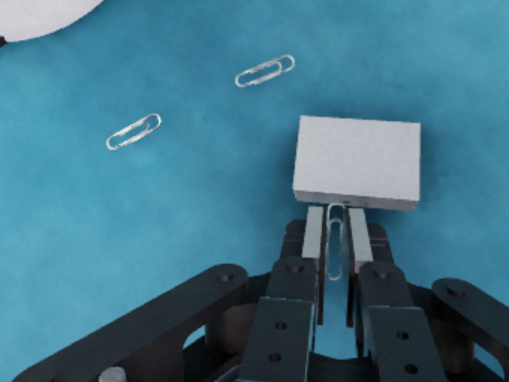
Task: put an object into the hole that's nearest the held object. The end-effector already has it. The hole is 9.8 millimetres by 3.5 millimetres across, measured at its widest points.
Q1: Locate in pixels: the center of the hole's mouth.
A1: (354, 203)

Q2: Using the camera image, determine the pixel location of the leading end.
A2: (337, 202)

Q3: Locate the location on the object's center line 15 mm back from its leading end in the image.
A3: (334, 242)

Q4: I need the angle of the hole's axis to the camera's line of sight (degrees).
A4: 77

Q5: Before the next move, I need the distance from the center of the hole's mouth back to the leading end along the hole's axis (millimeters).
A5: 1

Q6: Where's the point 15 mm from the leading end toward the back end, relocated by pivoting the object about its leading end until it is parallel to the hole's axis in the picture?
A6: (334, 242)

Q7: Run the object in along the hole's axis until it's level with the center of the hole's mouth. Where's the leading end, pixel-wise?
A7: (337, 198)

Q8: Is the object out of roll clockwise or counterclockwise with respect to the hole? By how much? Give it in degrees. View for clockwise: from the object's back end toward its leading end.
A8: Hard to tell from this view: probably between 33° clockwise and 3° counterclockwise. A closer look or another angle would help.

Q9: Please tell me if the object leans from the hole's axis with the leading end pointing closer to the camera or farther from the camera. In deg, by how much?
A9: 3° closer

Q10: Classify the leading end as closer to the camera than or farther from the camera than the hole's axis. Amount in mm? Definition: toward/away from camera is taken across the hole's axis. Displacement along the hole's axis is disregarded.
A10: Unclear from this view: probably between 13 mm closer and 2 mm closer. A closer look or another angle would help.

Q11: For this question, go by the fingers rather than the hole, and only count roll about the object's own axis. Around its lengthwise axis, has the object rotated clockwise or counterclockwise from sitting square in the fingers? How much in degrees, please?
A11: Can't tell exactly from this view: somewhere between 17° clockwise and 19° counterclockwise. I'd look again from closer, or from another side.

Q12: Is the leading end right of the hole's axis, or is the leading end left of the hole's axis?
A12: Left
